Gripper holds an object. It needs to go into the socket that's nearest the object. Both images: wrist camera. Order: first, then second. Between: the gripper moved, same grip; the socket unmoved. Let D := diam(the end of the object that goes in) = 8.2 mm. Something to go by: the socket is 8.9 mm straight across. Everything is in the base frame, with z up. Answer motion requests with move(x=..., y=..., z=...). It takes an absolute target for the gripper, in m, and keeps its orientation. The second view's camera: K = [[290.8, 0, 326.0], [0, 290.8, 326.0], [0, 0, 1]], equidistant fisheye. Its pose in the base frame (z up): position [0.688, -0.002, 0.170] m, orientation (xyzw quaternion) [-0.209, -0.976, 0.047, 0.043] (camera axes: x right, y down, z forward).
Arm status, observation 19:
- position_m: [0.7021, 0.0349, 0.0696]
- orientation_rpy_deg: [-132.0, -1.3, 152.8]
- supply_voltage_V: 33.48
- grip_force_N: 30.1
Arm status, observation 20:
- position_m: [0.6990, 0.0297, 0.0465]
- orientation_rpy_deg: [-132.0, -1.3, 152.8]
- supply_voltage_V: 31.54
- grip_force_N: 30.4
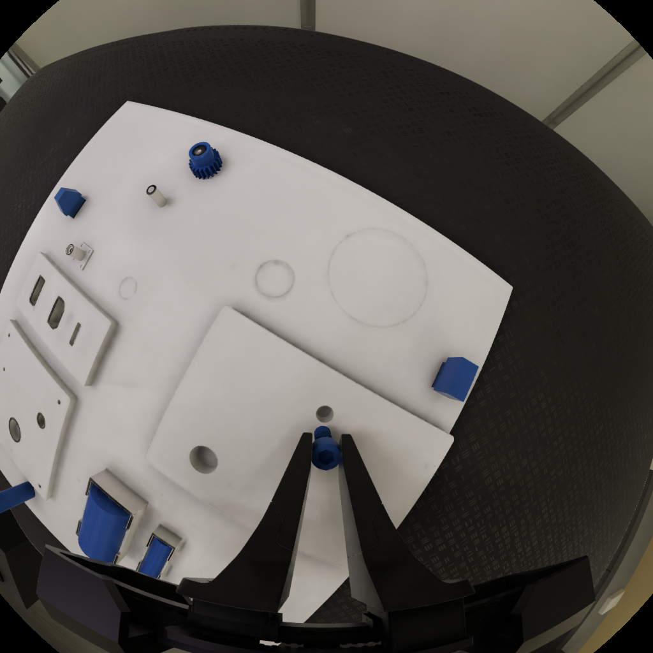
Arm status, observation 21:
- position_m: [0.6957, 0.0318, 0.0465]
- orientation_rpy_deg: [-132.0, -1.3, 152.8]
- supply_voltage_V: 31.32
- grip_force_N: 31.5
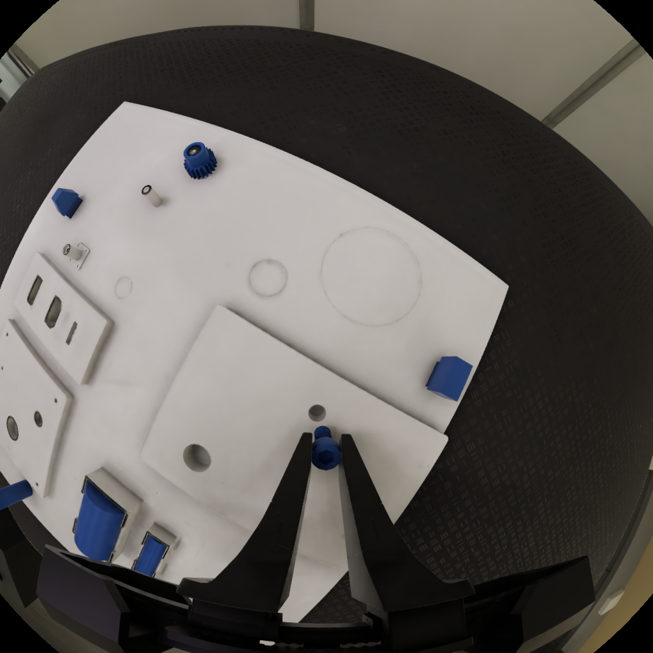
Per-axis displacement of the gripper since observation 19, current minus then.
[-0.0064, -0.0031, -0.0231]
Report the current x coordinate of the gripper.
0.6957
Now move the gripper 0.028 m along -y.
move(x=0.6957, y=0.0038, z=0.0465)
